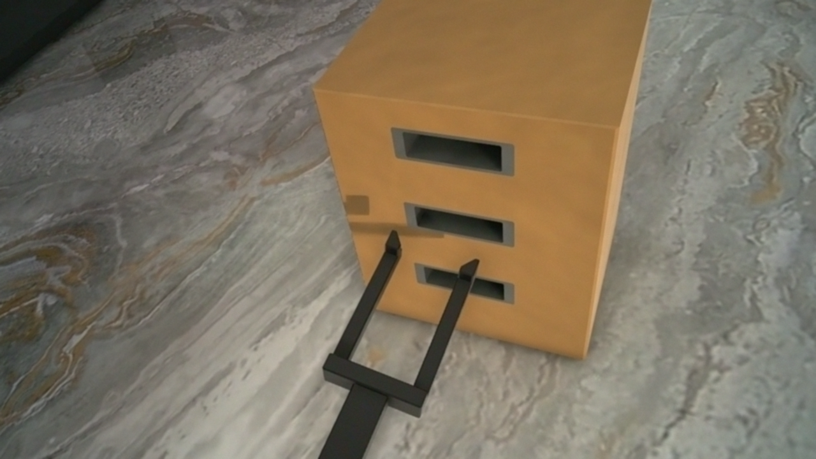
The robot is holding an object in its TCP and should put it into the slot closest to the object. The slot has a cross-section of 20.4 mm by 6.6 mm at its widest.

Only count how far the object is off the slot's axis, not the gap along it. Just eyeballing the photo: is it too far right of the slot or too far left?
It's too far left.
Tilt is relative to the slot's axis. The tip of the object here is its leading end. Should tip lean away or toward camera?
away
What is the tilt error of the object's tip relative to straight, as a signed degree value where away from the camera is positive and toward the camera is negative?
-4.5°
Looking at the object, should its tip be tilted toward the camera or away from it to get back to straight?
away
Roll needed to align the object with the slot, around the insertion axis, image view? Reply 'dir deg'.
ccw 11.6
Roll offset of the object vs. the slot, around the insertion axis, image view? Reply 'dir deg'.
cw 11.6
